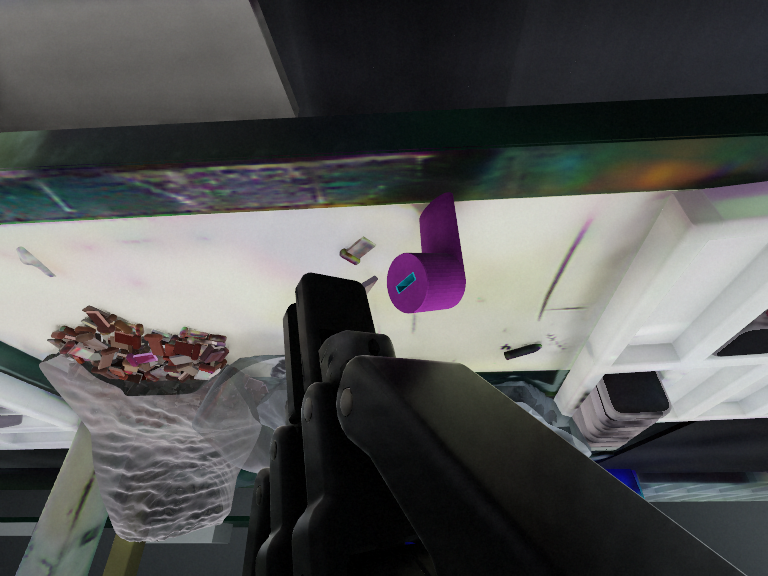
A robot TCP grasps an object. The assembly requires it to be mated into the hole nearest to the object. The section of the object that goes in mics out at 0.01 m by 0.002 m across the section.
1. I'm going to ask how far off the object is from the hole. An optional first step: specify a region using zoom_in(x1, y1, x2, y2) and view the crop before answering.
zoom_in(340, 240, 440, 340)
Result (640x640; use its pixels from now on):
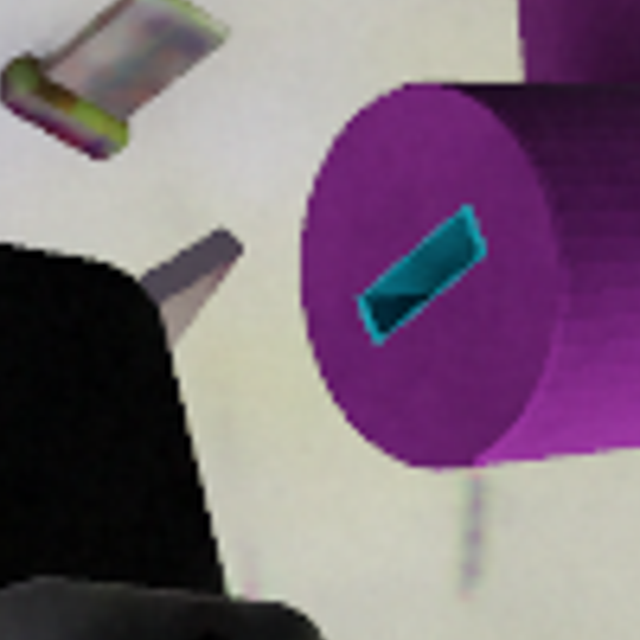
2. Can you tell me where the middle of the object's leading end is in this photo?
(196, 291)
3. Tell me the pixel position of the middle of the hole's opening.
(420, 276)
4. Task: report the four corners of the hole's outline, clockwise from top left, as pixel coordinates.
(363, 296), (462, 211), (480, 255), (380, 339)
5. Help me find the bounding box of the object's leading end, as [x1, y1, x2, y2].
[148, 224, 247, 354]
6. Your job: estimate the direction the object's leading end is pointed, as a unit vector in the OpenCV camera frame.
[0.55, -0.36, 0.75]
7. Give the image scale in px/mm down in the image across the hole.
15.6
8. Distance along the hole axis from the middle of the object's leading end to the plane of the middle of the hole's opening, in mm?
19.4 mm
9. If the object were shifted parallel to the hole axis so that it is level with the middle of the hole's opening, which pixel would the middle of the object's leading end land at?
(440, 278)
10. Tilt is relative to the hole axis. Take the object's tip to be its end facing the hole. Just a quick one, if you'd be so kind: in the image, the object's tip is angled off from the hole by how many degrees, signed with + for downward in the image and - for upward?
-19°
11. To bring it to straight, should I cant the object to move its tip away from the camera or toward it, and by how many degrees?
Tip toward the camera, 15°
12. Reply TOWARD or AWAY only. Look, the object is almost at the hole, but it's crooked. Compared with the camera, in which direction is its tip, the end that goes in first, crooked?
AWAY
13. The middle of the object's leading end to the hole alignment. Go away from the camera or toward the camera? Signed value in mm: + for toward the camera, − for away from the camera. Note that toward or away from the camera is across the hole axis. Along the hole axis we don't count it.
-1.9
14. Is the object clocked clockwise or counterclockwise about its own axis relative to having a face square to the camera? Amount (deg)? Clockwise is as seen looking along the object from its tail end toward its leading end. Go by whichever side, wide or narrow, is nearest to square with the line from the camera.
counterclockwise, 17 degrees
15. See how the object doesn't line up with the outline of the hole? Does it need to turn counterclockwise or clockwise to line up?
clockwise
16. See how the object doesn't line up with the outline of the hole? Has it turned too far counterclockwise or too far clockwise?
counterclockwise
